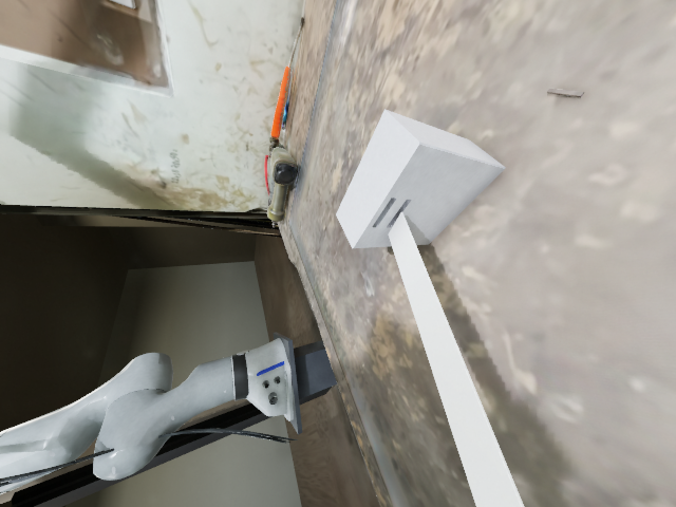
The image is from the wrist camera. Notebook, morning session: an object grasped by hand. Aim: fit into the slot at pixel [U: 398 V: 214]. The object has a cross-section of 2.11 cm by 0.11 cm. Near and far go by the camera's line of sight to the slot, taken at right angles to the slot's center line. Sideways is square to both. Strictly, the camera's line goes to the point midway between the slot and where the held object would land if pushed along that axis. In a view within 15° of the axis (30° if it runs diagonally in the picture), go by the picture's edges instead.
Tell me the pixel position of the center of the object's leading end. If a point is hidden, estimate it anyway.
(395, 223)

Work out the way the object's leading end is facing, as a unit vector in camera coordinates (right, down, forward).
[-0.09, -0.78, 0.62]

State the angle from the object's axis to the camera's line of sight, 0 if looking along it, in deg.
48 degrees

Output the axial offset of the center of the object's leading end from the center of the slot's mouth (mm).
2.2 mm

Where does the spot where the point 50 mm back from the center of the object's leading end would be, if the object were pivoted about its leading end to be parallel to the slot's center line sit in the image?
(439, 289)

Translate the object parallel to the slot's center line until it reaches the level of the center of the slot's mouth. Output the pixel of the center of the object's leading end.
(393, 221)

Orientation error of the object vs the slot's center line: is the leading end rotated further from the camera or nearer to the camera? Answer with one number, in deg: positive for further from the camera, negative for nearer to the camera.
12

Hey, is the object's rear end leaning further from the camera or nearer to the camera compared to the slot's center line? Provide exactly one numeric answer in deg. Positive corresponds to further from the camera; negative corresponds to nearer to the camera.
-12

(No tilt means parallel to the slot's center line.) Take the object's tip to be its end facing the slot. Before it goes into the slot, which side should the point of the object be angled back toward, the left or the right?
It should be angled back toward the left.

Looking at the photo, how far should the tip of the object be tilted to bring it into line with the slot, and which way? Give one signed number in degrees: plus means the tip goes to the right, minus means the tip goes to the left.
-10°

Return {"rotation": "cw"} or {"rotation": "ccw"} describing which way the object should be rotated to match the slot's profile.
{"rotation": "cw"}

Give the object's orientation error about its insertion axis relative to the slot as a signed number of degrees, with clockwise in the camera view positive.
-8°

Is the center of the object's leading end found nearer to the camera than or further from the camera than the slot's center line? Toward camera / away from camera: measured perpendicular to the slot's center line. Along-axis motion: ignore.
Further
